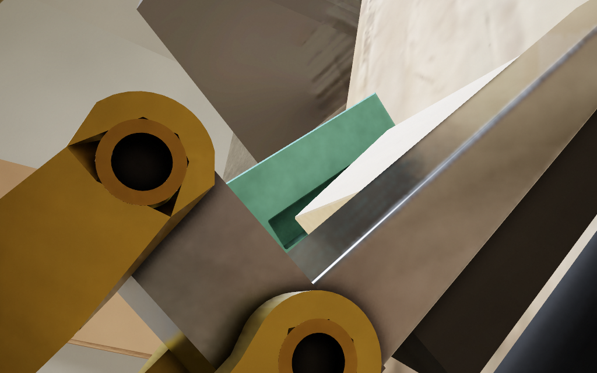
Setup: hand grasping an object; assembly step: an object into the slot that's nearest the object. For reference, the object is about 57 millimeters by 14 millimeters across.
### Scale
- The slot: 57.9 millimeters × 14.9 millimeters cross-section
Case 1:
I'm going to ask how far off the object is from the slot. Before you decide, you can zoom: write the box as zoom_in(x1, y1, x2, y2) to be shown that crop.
zoom_in(170, 40, 450, 320)
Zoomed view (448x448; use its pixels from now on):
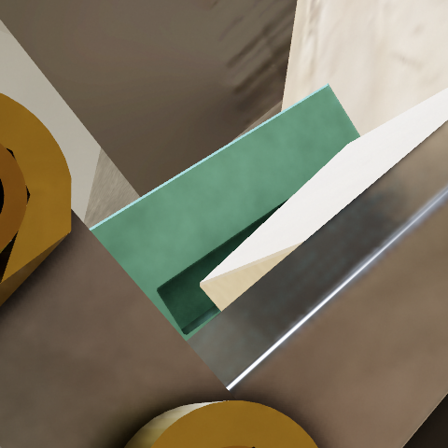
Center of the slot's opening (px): (246, 259)
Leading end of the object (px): (294, 232)
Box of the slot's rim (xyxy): [155, 189, 327, 336]
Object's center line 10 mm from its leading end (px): (312, 224)
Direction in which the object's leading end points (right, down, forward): [-0.34, 0.18, 0.92]
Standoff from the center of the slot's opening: 32.9 mm
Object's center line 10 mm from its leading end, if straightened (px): (316, 222)
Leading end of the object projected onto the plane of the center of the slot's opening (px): (232, 259)
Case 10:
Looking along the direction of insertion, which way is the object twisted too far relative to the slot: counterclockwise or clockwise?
counterclockwise
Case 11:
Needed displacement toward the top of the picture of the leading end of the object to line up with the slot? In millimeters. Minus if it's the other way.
-1.6
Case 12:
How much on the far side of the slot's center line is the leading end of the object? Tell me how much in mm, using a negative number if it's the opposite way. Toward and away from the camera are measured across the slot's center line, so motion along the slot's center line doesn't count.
-4.2
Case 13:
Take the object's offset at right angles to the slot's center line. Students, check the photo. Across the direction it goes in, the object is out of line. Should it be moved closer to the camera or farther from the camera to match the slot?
Farther
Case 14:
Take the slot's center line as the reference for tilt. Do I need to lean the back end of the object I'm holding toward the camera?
No.
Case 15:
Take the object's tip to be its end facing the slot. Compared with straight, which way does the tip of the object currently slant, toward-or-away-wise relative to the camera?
Away from the camera
